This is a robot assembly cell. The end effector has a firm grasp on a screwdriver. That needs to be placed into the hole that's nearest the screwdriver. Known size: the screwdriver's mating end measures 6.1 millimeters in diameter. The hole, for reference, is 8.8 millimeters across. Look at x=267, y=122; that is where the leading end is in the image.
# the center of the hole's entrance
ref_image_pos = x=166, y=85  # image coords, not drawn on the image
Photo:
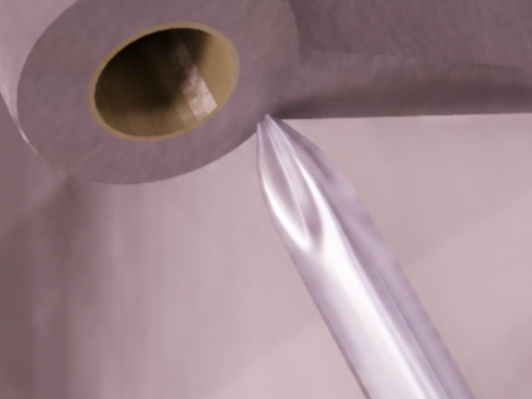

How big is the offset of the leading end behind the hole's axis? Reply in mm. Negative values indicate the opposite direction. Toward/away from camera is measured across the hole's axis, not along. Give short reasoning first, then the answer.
Leading end at x=267, y=122, hole at x=166, y=85
Gap along the axis ≈ 0.8 mm
Pushed straight in, it lands at x=262, y=113
Its miss has a component of 68.4 px away from the viewer
Scale that way ≈ 10.4 px/mm
Offset = 68.4 / 10.4 = 6.6 mm
So: 6.6
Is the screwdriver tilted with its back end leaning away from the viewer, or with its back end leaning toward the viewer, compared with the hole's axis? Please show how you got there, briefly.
Leading end at x=267, y=122
20 mm back along its center line: x=405, y=369
If it were straight, that would be at x=402, y=364
The difference has a component of 6.7 px away from the viewer
At about 5.78 px/mm, that's 6.7 / 5.78 = 1.2 mm
Its back end leans asin(1.2 / 20) = 3° that way, so its leading end points toward the viewer
So: Away
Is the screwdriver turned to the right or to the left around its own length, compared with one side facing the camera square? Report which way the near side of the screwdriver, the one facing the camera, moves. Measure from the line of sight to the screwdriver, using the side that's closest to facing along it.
Left
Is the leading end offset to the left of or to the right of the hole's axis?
Right
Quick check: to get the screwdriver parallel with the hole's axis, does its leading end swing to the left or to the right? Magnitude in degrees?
0°
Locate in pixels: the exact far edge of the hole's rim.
x=191, y=126
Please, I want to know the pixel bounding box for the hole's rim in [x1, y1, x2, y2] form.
[94, 27, 233, 137]
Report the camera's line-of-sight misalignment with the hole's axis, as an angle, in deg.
50
